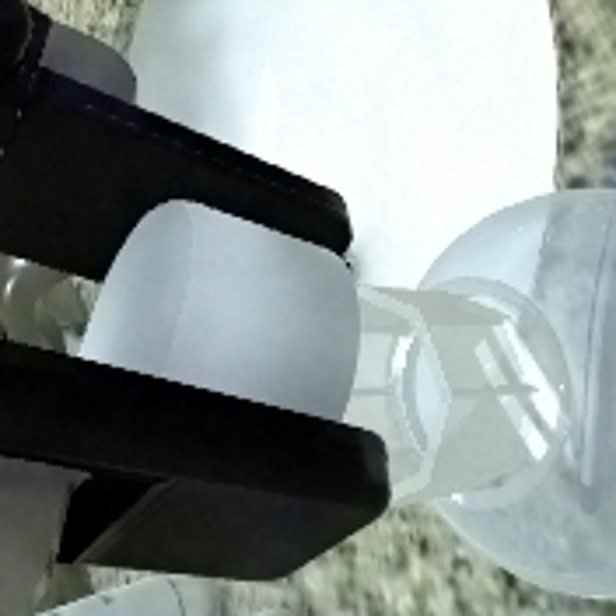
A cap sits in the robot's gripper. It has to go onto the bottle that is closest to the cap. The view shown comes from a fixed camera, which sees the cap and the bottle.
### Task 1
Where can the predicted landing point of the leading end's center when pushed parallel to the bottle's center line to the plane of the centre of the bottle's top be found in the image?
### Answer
[314, 372]
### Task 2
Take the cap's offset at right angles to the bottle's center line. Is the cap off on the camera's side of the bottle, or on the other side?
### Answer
the other side
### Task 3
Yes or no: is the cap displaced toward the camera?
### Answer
No
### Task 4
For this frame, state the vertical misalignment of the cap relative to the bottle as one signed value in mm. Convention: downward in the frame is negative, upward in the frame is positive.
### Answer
+2.7 mm
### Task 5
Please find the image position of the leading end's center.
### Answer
[284, 372]
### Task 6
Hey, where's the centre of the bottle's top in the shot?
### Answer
[363, 395]
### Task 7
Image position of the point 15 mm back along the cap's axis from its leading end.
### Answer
[156, 338]
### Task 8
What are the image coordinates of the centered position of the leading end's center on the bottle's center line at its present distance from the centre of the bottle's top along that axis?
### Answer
[333, 396]
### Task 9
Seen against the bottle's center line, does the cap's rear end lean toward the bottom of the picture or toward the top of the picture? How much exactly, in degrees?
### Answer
up, 14°
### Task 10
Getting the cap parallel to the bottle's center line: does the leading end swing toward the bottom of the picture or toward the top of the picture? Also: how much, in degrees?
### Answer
up, 14°
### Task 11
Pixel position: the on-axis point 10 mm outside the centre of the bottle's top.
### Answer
[289, 398]
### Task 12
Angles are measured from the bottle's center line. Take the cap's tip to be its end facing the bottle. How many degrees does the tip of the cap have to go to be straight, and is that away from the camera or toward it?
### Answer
9°, away from the camera
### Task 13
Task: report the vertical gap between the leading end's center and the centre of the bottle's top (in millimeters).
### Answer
4.3 mm
